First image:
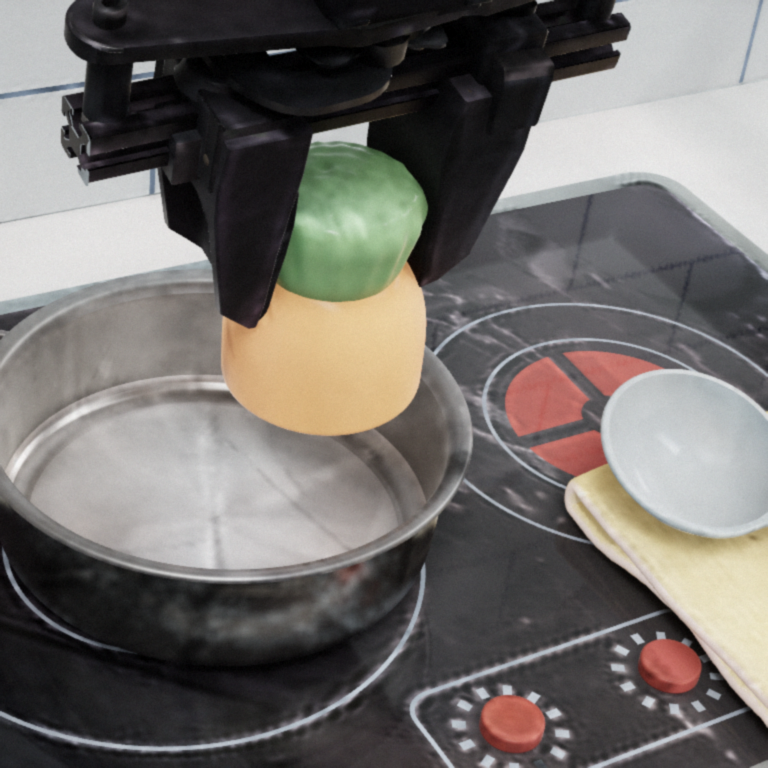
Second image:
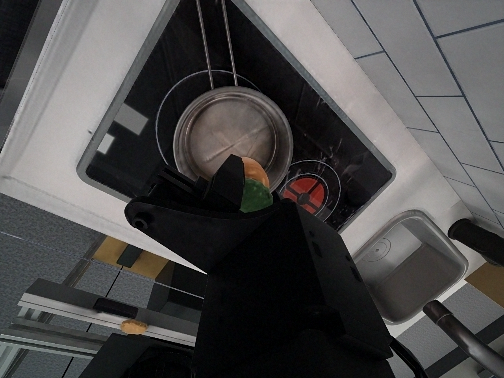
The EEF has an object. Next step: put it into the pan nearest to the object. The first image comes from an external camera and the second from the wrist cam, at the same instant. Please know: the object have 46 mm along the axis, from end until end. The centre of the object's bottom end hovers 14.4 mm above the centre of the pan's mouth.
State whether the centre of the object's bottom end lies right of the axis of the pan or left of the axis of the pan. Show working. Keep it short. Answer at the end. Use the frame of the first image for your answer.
Leading end at (320, 372), pan at (223, 412)
Gap along the axis ≈ 14.4 mm
Pushed straight in, it lands at (313, 432)
Its miss has a component of 92.1 px right
Scale that way ≈ 5.18 px/mm
Offset = 92.1 / 5.18 = 17.8 mm
So: right
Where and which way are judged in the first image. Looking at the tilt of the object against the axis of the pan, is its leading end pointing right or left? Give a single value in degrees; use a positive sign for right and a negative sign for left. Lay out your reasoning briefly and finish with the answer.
Leading end at (320, 372)
30 mm back along its center line: (331, 241)
If it were straight, that would be at (337, 238)
The difference has a component of 5.8 px left
At about 5.6 px/mm, that's 5.8 / 5.6 = 1.0 mm
Its back end leans asin(1.0 / 30) = 2° that way, so its leading end points right
So: +2
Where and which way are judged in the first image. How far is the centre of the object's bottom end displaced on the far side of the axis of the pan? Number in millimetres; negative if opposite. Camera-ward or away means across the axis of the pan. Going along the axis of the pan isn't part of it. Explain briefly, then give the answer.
The first image: leading end at (320, 372), pan at (223, 412)
The second image: leading end at (242, 180), pan at (235, 153)
Let g be the gap along the axis, d the offset away from the first image's camera, and s the offset to the right in the first image
s ≈ 17.8 mm
In the first image it looks 9.0 mm out along the axis: 0.79 g + 0.61 d - 0.02 s = 9.0
In the second image it looks -3.6 mm across the axis (right is positive): 1.0 d - 0.02 s = -3.6
Solving: g = 14.3 mm, d = -3.2 mm
So: -3.2
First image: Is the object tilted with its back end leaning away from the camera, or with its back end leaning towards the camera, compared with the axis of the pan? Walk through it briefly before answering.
If it were straight, the object would be seen about 54° from end-on
It's seen about 51° from end-on
Its back end leans 54 - 51 = 3° towards the camera, so its leading end points away from the camera
So: towards
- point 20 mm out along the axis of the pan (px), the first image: (230, 328)
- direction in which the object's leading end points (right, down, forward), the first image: [-0.08, 0.77, 0.63]
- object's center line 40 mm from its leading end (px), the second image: (248, 204)
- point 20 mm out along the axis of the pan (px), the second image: (238, 160)
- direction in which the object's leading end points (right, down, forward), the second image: [-0.13, -0.40, 0.91]
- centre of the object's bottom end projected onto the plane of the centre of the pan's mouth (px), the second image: (239, 173)
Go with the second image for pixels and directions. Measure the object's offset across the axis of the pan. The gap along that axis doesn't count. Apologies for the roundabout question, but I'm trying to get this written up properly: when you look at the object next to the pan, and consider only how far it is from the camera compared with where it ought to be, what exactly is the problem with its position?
It's too far from the camera
